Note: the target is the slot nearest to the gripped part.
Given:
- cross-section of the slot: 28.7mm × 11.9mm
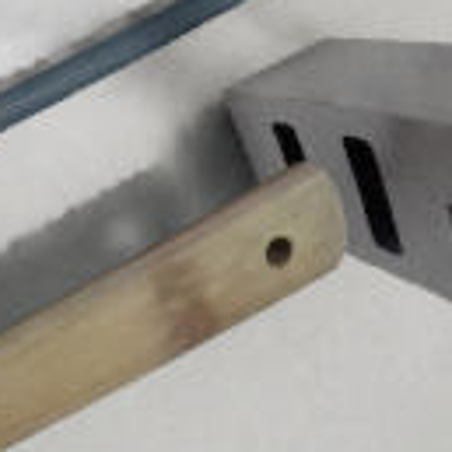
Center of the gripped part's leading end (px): (335, 204)
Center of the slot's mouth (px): (373, 196)
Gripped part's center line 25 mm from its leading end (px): (246, 254)
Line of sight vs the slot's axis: 61 degrees
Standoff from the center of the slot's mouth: 1.15 cm
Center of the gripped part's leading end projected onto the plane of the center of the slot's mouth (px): (372, 183)
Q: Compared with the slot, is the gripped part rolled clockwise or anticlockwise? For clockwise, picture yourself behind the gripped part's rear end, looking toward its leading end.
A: Clockwise
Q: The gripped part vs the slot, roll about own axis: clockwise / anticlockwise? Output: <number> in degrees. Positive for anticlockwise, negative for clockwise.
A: -13
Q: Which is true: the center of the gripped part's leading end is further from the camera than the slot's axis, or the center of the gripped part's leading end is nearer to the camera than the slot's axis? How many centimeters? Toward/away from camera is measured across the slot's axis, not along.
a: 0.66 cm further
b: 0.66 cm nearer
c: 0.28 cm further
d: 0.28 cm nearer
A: d
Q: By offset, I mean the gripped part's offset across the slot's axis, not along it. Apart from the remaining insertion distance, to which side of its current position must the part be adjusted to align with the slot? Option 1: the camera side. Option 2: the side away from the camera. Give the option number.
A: 2
